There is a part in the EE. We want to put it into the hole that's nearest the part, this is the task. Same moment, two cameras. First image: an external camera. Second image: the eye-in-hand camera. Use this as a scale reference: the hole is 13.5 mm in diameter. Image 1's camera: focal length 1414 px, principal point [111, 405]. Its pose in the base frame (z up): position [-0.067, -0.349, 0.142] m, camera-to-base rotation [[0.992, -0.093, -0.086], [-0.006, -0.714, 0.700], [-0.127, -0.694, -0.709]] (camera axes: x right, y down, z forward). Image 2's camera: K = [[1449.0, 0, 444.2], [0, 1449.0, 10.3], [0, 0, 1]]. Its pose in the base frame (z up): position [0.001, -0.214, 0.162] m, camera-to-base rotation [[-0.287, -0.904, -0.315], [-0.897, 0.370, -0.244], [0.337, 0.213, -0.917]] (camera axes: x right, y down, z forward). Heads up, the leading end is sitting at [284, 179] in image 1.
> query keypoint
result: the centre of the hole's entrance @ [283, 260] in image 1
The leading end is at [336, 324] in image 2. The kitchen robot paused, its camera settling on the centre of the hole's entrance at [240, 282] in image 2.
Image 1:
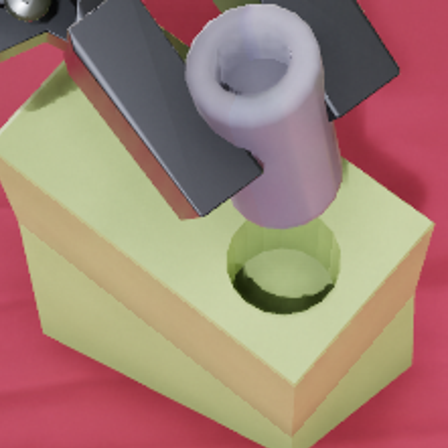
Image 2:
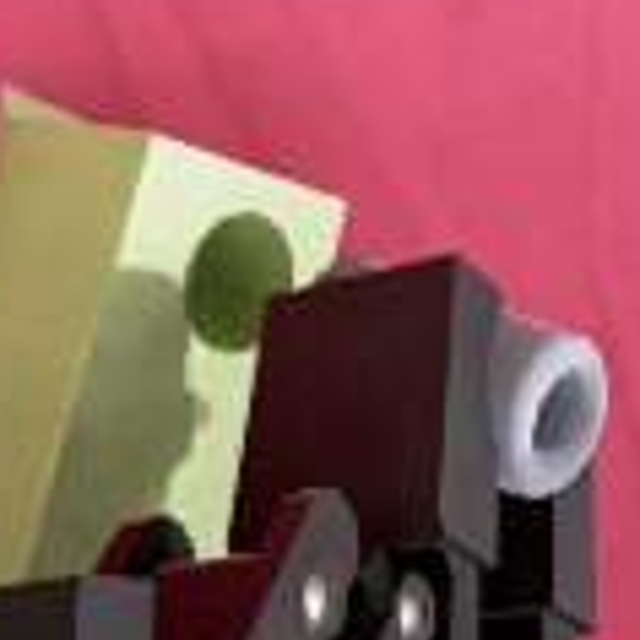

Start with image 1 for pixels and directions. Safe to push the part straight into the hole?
Not yet. Swing the part's rear end 8 degrees to the right, pivoting on its leading end. Shift the part 3.0 mm nearer to the camera. Then guide it straight in.
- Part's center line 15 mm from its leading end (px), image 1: [265, 111]
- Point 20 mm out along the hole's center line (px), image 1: [285, 191]
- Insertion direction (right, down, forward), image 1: [0.11, 0.26, 0.96]
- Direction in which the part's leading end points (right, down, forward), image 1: [0.24, 0.29, 0.93]
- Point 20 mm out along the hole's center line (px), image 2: [388, 313]
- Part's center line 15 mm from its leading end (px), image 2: [465, 378]
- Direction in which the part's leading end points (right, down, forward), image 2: [-0.73, -0.14, 0.67]
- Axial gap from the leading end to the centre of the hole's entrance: 16.5 mm
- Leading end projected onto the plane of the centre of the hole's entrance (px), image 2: [217, 297]
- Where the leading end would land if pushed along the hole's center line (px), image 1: [283, 236]
